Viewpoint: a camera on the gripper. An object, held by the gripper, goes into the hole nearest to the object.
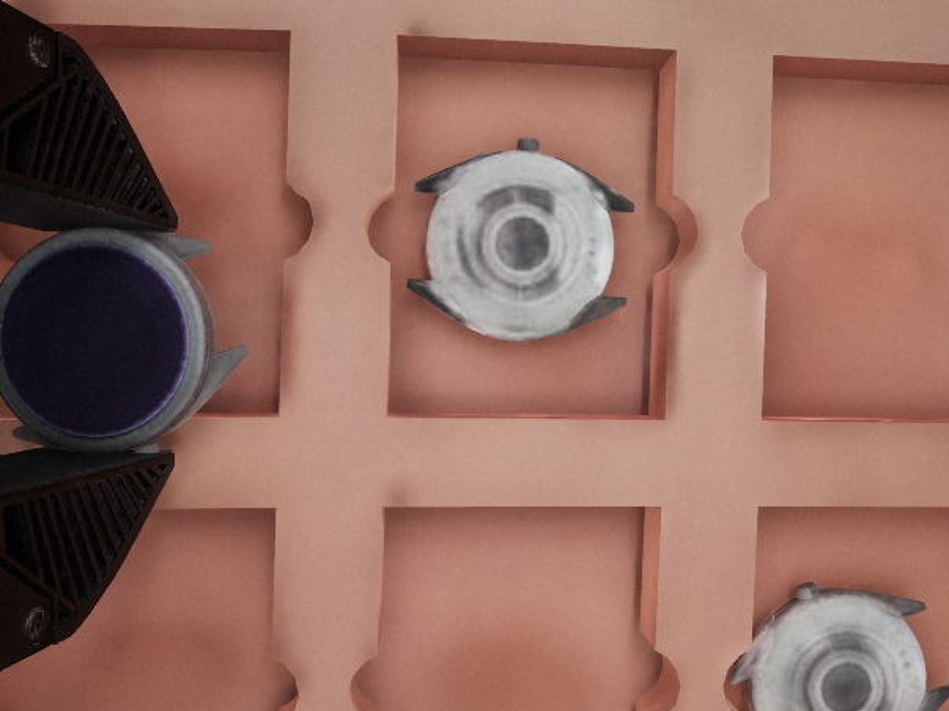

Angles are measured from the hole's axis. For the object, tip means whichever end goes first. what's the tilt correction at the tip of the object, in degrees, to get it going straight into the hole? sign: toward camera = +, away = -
-7°

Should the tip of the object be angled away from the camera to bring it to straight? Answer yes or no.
yes

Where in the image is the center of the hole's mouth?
x=138, y=223

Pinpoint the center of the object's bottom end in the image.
x=116, y=341

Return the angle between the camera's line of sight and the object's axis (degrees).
24 degrees

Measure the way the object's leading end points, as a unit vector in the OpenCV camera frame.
[0.05, -0.02, 1.00]

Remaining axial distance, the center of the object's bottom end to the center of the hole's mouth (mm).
12 mm

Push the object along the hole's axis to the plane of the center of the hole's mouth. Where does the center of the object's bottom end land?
x=134, y=341
